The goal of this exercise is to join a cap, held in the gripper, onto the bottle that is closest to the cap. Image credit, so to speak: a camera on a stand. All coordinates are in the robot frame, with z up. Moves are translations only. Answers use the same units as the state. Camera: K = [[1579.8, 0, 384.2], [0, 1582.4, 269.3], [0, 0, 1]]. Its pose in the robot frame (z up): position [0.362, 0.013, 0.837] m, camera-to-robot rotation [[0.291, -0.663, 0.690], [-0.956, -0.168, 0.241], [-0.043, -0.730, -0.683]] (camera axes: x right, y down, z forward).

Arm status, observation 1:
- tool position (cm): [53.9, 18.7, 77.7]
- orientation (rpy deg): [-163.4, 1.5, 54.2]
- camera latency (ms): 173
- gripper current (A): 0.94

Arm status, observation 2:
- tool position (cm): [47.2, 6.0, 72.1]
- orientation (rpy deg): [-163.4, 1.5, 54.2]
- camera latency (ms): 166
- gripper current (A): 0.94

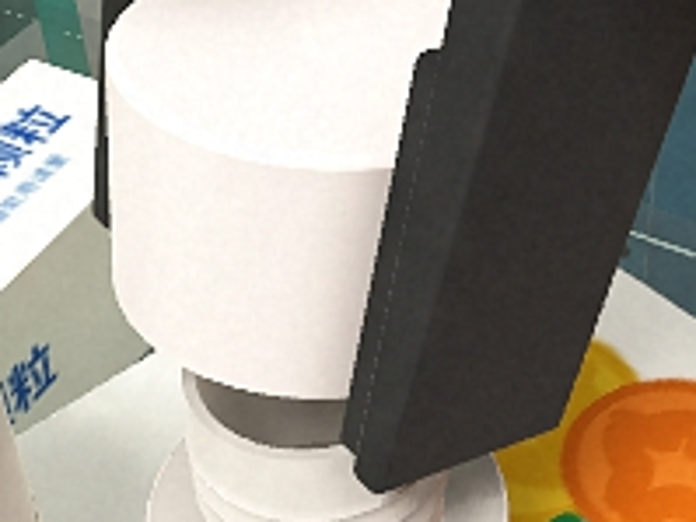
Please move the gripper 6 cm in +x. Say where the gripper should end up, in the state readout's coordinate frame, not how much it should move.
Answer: [53.2, 6.0, 72.1]
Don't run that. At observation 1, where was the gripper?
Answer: [53.9, 18.7, 77.7]
